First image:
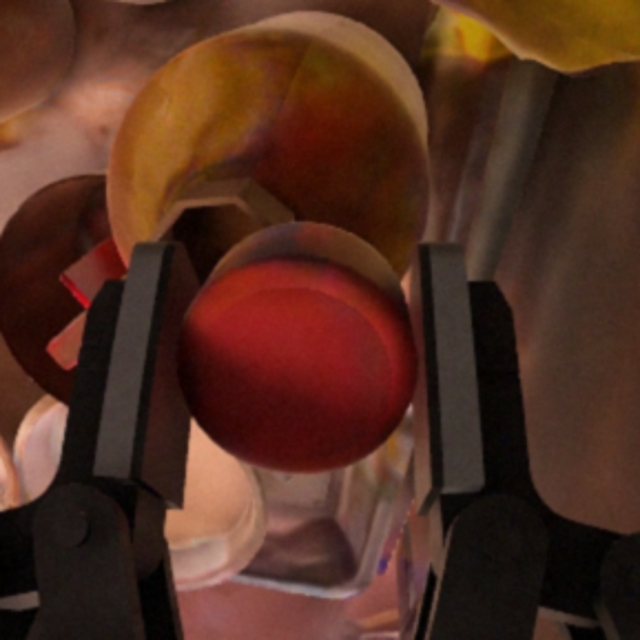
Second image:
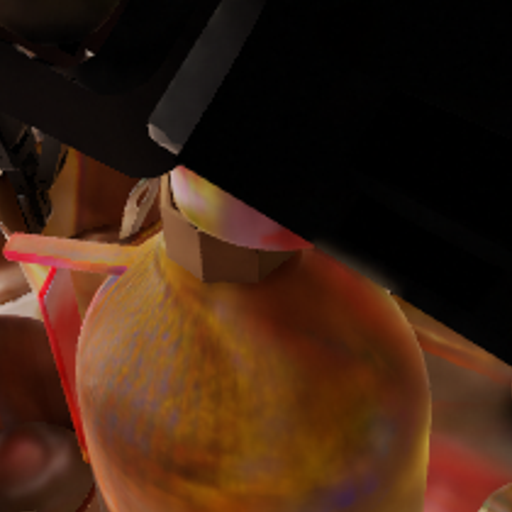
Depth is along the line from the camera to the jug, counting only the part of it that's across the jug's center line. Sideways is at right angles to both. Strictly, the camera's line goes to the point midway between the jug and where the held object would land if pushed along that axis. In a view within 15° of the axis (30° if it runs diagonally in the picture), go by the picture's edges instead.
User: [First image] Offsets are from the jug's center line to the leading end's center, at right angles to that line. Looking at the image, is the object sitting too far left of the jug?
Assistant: No
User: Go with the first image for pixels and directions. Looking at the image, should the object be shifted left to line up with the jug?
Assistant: Yes
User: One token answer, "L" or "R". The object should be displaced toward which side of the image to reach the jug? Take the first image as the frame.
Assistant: L
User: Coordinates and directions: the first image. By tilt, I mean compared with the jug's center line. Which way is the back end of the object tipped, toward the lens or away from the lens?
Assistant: Toward the lens
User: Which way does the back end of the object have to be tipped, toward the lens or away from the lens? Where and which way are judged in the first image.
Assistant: Away from the lens
